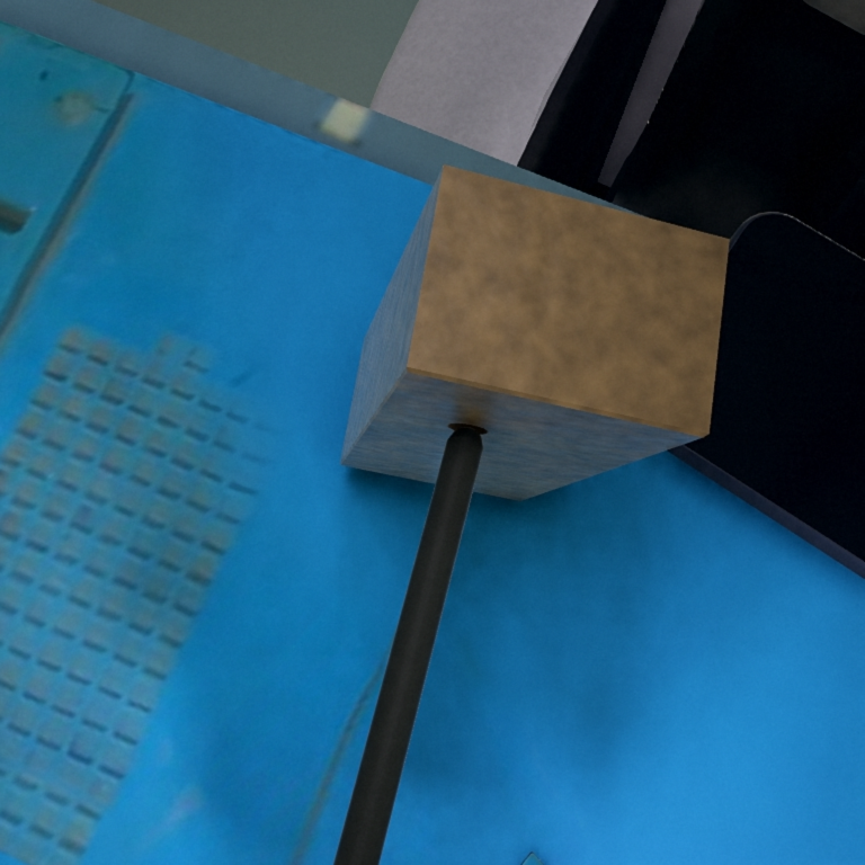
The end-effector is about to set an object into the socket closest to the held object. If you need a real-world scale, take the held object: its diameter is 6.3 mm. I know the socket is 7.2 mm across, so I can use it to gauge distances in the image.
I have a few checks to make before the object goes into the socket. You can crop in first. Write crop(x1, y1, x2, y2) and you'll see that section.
crop(290, 390, 520, 620)
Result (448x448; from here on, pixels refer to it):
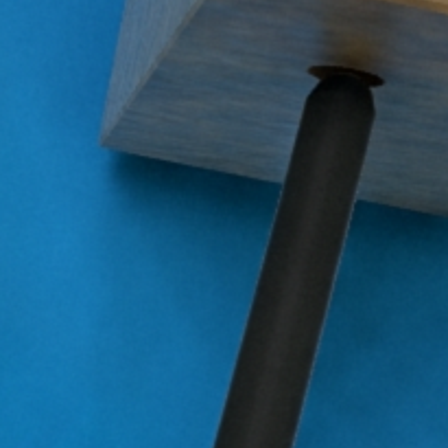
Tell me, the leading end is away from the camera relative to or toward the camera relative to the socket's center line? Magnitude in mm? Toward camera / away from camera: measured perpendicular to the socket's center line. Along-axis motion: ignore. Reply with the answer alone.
Toward, 2.3 mm
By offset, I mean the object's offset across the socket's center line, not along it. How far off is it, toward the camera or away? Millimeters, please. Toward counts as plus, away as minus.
+2.3 mm
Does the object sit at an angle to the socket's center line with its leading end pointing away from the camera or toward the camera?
Away
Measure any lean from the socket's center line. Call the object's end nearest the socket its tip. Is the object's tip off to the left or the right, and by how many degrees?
The right, 5°
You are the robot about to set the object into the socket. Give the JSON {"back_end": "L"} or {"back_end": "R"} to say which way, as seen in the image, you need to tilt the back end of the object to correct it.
{"back_end": "R"}
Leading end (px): (348, 77)
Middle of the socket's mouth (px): (345, 76)
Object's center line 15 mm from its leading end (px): (308, 235)
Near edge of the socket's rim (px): (347, 67)
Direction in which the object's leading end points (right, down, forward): [0.25, -0.90, 0.37]
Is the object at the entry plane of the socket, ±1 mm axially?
Yes
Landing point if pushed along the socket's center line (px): (349, 71)
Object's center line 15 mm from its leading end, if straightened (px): (321, 244)
